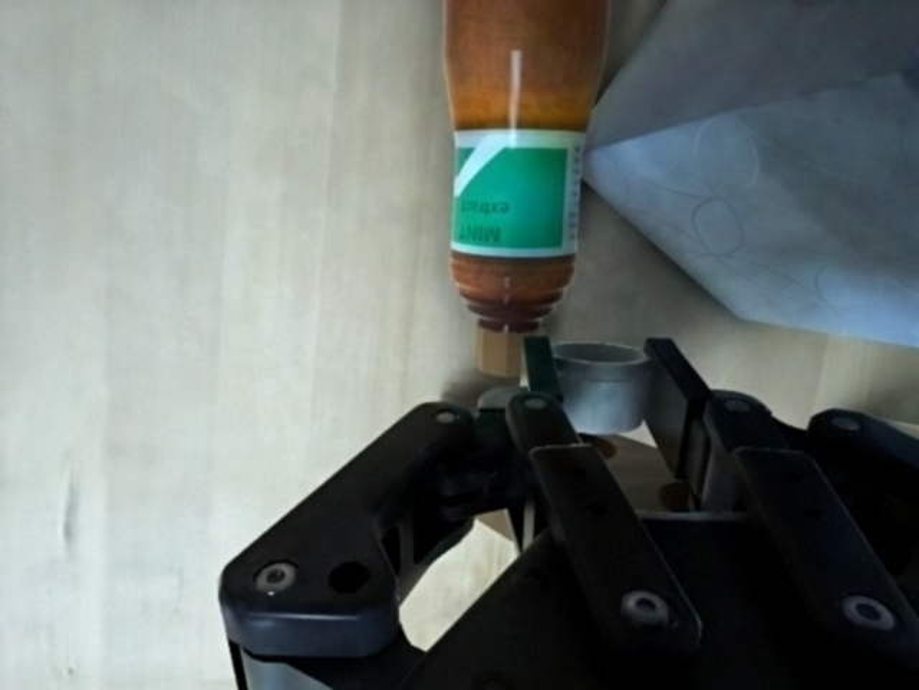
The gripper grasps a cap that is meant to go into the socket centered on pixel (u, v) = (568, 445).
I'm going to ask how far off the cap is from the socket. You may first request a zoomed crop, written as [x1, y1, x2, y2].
[430, 310, 730, 610]
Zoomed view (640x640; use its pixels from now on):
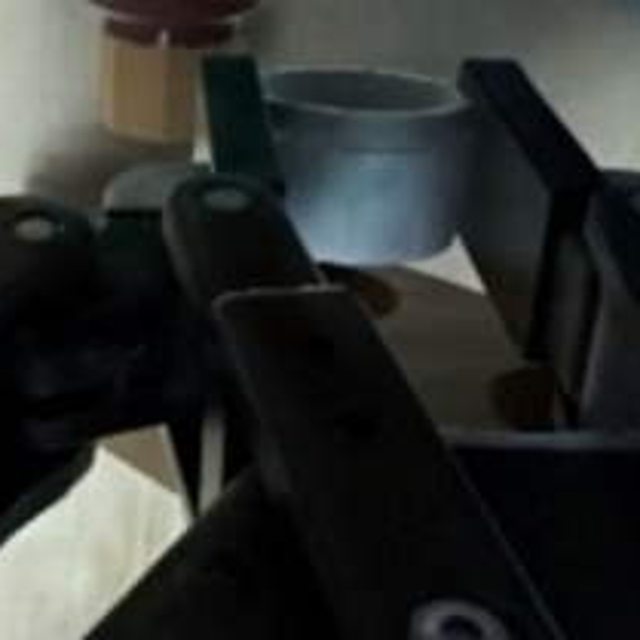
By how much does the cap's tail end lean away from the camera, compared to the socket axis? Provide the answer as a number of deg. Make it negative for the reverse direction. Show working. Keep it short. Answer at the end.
If it were straight, the cap would be seen about 74° from end-on
It's seen about 72° from end-on
Its tail end leans 74 - 72 = 2° closer to the camera, so its leading end points farther from the camera
Answer: -2
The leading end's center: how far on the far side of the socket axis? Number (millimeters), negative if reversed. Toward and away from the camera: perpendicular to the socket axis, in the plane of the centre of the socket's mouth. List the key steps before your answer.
Leading end at [345, 234], socket at [297, 288]
Gap along the axis ≈ 14.5 mm
Pushed straight in, it lands at [337, 339]
Its miss has a component of 46.2 px closer to the camera
Scale that way ≈ 2.41 px/mm
Offset = 46.2 / 2.41 = 19.2 mm
Answer: -19.2
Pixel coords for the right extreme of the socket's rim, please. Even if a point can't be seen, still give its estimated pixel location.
[401, 299]
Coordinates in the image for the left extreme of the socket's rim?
[196, 278]
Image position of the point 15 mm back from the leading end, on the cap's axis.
[352, 123]
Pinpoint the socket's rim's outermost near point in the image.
[293, 323]
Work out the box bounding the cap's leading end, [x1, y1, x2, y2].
[239, 203, 454, 271]
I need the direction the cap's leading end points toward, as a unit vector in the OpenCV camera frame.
[-0.02, 0.98, 0.19]
